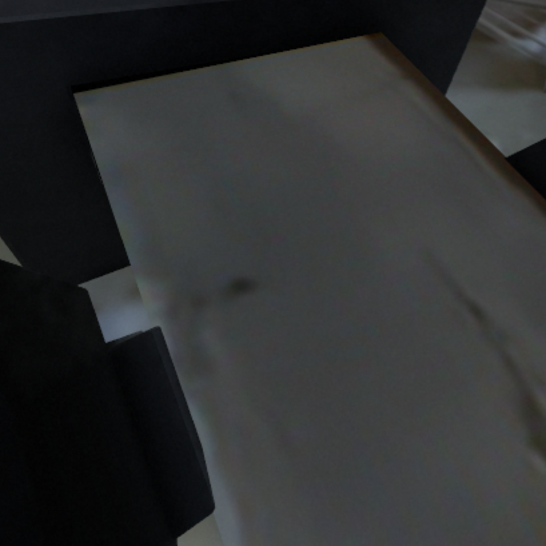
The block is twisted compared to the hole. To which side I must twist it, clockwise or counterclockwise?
Clockwise
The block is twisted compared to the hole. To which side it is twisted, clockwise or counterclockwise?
Counterclockwise
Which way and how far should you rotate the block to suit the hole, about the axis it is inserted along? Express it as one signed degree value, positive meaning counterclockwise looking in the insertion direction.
-2°
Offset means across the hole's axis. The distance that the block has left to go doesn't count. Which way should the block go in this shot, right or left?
It should go left.
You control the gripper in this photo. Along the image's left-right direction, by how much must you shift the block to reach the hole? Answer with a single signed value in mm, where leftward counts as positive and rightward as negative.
+0.8 mm
